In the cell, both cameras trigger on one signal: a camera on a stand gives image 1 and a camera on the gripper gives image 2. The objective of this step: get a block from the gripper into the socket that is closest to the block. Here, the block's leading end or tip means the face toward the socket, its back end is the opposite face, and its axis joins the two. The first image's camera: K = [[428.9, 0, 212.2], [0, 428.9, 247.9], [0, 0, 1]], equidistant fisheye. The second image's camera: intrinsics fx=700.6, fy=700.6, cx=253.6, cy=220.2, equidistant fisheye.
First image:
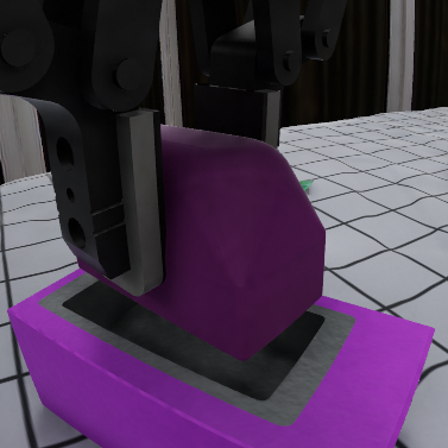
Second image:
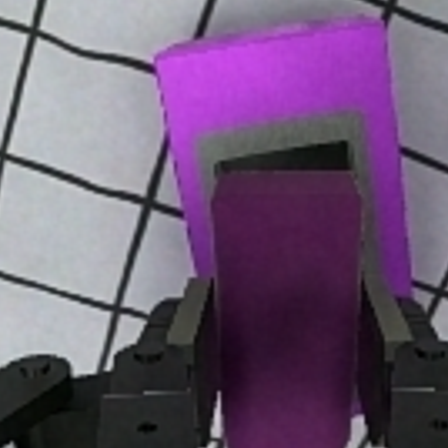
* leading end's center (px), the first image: x=189, y=281
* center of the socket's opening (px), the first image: x=185, y=312
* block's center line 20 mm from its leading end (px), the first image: x=183, y=207
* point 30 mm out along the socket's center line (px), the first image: x=176, y=202
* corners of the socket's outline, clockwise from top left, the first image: x=59, y=304, x=138, y=256, x=329, y=317, x=265, y=403
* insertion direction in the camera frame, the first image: [0.04, 0.89, 0.45]
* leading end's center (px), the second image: x=285, y=295
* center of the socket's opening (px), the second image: x=300, y=276
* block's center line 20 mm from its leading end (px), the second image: x=286, y=336
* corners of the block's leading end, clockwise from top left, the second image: x=216, y=170, x=354, y=169, x=344, y=402, x=225, y=402
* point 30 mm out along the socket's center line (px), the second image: x=306, y=333
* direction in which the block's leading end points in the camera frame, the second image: [0.03, -0.34, 0.94]
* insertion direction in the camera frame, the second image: [0.02, -0.32, 0.95]
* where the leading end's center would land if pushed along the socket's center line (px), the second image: x=284, y=284
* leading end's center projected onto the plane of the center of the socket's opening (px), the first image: x=191, y=303

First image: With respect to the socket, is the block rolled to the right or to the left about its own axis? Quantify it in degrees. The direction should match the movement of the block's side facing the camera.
8 degrees left

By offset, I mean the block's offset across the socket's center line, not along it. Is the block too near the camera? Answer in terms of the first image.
No

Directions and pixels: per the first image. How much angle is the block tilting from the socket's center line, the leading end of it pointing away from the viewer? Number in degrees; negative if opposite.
-1

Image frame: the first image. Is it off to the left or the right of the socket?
right

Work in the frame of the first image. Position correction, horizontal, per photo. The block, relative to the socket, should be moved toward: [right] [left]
Left
